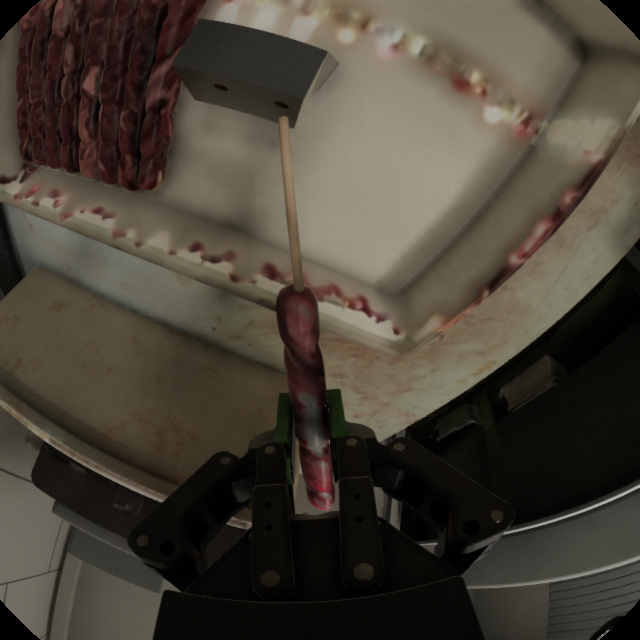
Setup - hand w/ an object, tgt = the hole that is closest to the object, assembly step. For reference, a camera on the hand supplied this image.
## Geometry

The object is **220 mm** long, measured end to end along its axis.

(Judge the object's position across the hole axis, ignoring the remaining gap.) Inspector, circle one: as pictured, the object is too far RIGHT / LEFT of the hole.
Right
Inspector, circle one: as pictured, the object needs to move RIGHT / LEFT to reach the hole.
Left
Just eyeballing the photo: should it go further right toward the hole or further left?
It should go further left.
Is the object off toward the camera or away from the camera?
away from the camera
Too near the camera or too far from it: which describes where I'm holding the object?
Too far from it.
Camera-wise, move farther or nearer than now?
Nearer
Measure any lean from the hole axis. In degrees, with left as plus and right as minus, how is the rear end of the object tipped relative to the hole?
-26°
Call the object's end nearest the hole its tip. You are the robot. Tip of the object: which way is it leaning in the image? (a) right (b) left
b
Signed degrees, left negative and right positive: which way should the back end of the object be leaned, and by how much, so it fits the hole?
-26°
